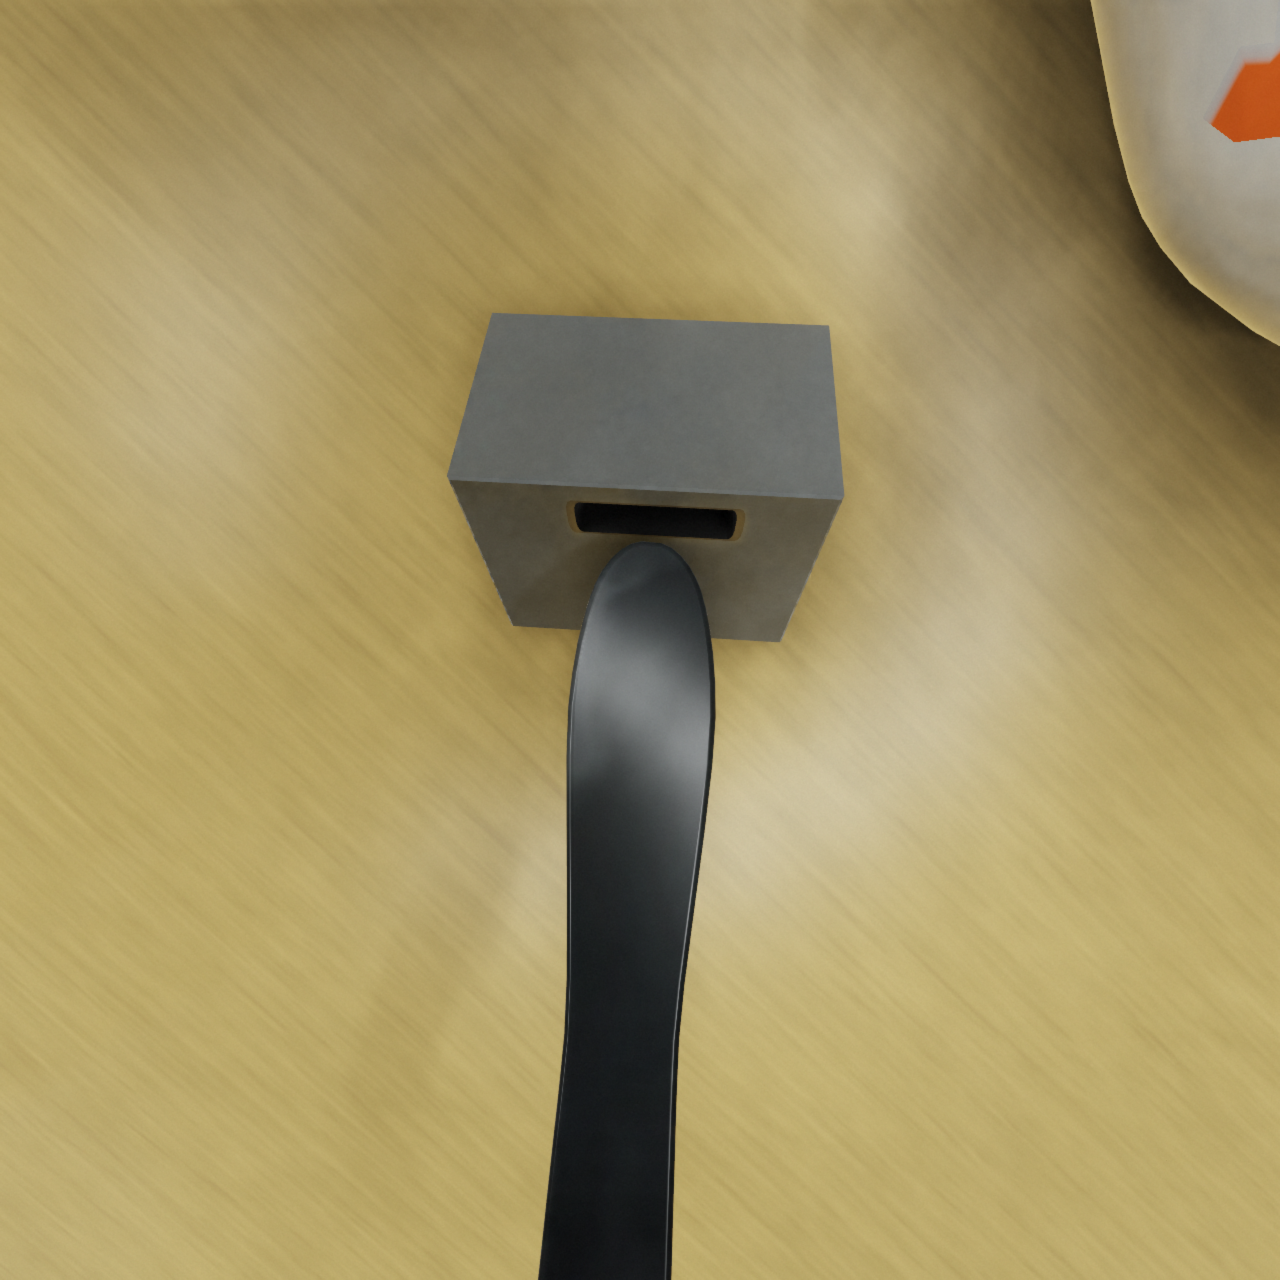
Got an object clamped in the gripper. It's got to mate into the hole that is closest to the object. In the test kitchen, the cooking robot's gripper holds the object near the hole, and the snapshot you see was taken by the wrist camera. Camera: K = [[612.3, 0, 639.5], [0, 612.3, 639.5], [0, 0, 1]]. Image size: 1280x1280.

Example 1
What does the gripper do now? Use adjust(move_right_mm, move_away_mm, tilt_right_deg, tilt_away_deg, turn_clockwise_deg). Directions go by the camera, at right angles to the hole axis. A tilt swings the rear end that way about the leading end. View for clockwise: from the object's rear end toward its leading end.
adjust(0.3, 0.5, -1, -9, -7)
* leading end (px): x=651, y=543
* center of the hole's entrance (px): x=654, y=521
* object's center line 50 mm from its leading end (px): x=628, y=911
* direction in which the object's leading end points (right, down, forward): [0.06, -0.95, 0.29]
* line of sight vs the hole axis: 53 degrees
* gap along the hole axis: 0.45 cm
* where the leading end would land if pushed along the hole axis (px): x=653, y=519
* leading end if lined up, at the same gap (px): x=653, y=545
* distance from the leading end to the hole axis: 0.06 cm
